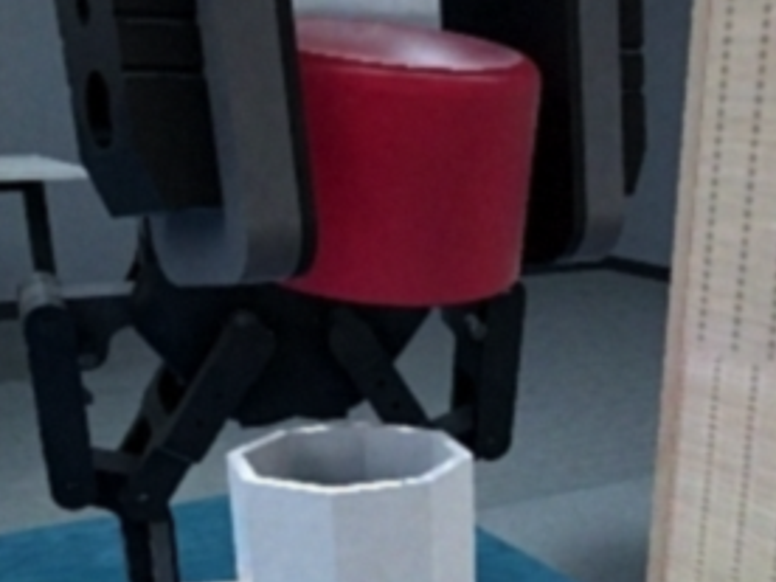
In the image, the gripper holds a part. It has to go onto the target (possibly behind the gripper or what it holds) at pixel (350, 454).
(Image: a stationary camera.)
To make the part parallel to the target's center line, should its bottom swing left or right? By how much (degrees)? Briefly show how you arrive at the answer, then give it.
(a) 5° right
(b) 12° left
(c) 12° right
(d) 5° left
Bottom at (377, 256)
20 mm back along its center line: (389, 50)
If it were straight, that would be at (368, 47)
The difference has a component of 19.2 px right
At about 10.41 px/mm, that's 19.2 / 10.41 = 1.8 mm
Its back end leans asin(1.8 / 20) = 5° that way, so its bottom points left
=> a

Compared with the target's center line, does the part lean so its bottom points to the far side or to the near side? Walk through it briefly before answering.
If it were straight, the part would be seen about 83° from end-on
It's seen about 73° from end-on
Its back end leans 83 - 73 = 10° to the near side, so its bottom points to the far side
=> Far side

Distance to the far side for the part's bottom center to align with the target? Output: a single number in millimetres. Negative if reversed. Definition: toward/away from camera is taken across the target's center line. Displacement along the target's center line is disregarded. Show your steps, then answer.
Bottom at (377, 256), target at (350, 454)
Gap along the axis ≈ 17.5 mm
Pushed straight on, it lands at (384, 419)
Its miss has a component of 33.7 px to the far side
Scale that way ≈ 2.6 px/mm
Offset = 33.7 / 2.6 = 13.0 mm
=> -13.0
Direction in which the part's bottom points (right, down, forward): [-0.12, 0.85, 0.51]
